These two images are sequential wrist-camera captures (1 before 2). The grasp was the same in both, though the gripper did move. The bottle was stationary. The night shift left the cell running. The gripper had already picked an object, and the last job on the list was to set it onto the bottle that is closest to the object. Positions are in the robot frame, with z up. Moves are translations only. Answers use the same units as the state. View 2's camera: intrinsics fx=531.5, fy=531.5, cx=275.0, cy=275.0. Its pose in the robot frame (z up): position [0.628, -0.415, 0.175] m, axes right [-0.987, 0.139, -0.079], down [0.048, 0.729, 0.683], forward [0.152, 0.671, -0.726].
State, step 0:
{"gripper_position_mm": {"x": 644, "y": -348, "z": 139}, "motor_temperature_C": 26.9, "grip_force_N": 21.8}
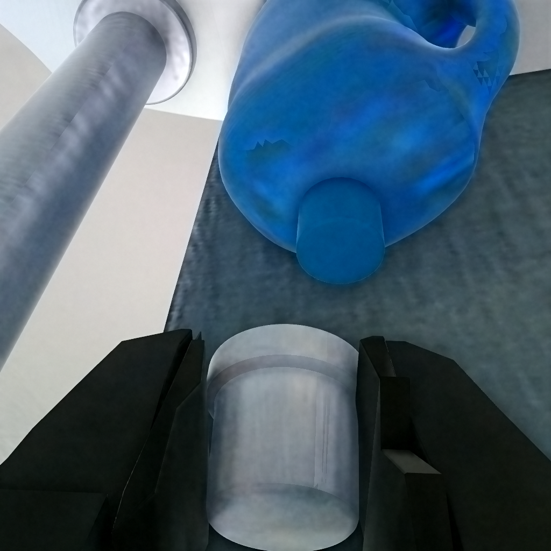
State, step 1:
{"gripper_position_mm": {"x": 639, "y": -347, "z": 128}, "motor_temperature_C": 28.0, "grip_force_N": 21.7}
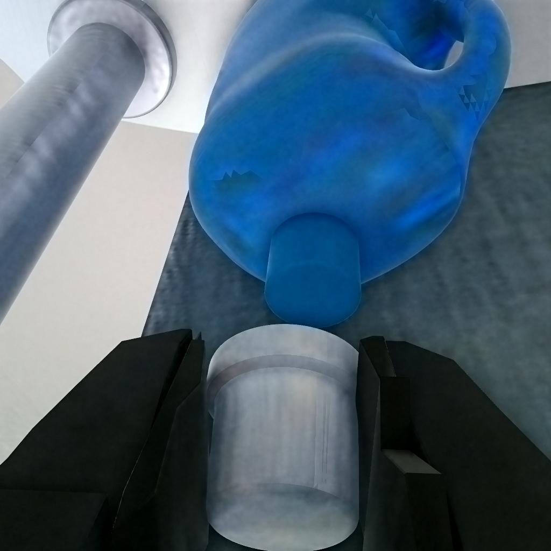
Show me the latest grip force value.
21.7 N
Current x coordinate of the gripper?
639 mm
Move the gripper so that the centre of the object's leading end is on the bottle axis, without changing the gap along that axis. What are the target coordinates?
{"x": 634, "y": -356, "z": 128}
